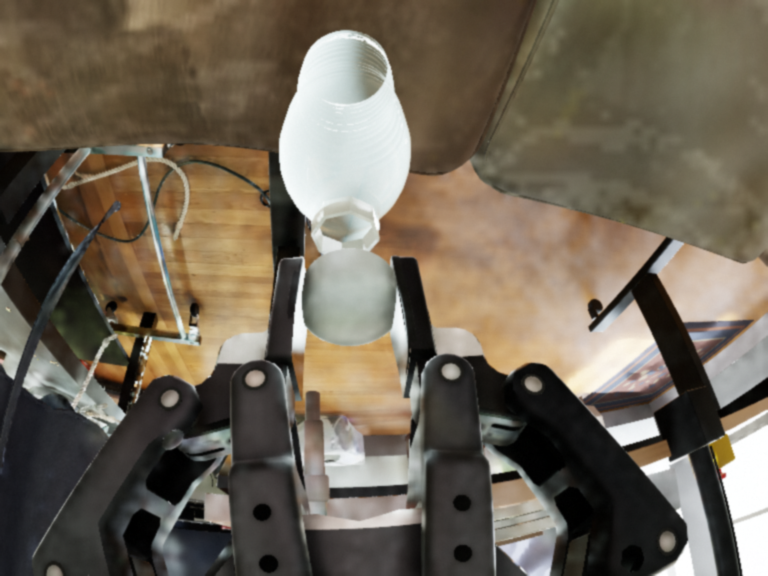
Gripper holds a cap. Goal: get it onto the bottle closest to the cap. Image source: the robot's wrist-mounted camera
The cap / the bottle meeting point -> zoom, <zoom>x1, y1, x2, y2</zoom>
<zoom>260, 180, 430, 350</zoom>
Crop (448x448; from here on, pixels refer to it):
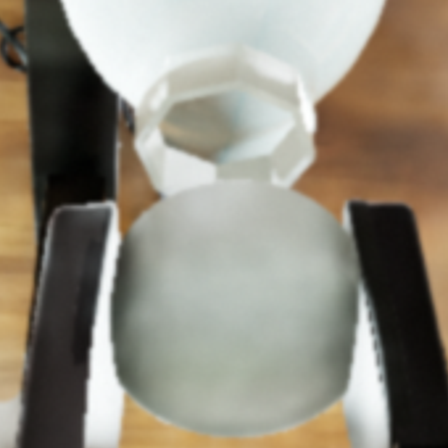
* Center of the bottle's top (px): [225, 150]
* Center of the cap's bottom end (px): [236, 284]
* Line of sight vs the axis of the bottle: 44°
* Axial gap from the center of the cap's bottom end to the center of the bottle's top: 24 mm
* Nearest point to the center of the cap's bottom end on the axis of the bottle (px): [230, 293]
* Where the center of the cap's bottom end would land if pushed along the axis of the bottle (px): [231, 141]
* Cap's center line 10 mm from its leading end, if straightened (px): [239, 354]

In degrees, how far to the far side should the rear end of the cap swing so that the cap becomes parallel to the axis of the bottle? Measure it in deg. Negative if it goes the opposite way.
13

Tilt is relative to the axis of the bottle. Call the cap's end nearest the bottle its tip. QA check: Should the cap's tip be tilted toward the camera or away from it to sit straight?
The tip should be tilted 13° toward the camera.

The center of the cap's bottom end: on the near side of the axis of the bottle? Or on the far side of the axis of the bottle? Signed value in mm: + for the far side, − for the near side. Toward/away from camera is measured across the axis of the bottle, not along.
-2

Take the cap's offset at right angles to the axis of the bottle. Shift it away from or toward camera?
Away

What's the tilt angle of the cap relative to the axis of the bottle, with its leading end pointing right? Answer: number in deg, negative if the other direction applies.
1
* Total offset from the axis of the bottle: 2 mm
